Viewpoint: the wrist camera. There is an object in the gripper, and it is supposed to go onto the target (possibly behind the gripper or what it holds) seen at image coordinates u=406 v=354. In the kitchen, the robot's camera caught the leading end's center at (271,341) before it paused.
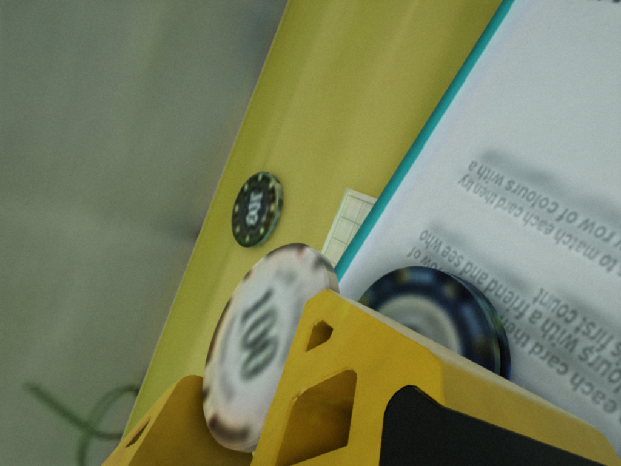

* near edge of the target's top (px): (493,363)
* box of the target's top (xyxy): [342, 264, 492, 453]
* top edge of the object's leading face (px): (300,248)
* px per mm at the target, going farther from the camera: 3.7
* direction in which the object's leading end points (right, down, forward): [0.76, 0.43, 0.49]
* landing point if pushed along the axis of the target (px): (373,352)

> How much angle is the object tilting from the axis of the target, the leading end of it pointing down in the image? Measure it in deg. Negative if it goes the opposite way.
13

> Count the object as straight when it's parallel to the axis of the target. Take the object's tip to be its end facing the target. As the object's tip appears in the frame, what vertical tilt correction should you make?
Tip tilted up

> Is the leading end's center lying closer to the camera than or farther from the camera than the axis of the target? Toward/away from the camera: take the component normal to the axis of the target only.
farther

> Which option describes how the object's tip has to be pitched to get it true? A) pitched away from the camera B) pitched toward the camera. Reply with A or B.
A

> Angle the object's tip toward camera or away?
away
